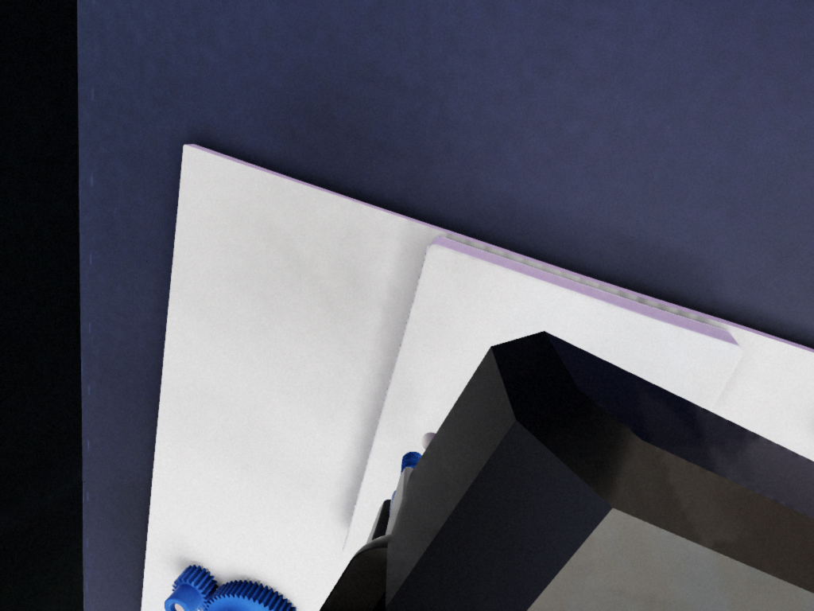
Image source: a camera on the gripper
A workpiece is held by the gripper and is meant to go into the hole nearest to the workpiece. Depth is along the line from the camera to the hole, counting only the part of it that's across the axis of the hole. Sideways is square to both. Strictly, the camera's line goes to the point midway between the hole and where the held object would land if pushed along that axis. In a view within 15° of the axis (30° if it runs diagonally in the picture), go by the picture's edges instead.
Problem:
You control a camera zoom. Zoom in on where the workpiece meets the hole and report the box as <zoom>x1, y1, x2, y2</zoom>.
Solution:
<zoom>380, 430, 480, 530</zoom>
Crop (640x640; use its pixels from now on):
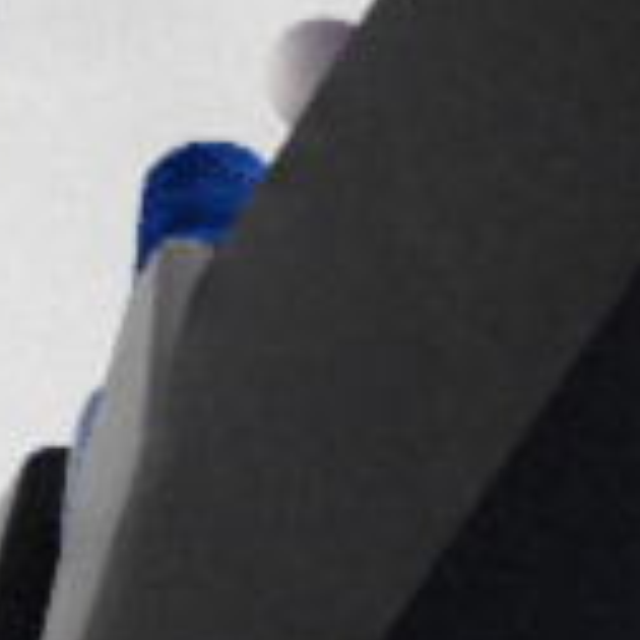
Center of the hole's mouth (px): [334, 85]
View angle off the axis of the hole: 35°
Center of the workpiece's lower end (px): [210, 192]
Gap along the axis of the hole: 13.9 mm

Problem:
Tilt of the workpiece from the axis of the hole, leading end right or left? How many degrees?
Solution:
Left, 14°

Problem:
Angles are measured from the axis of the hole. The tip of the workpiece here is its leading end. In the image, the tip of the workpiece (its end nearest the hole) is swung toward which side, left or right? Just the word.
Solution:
left
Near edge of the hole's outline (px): [361, 28]
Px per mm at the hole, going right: 16.5
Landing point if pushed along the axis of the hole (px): [271, 65]
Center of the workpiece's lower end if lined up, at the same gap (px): [276, 214]

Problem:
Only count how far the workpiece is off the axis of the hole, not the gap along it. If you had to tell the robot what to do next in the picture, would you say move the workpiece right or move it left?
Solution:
I'd say move it right.
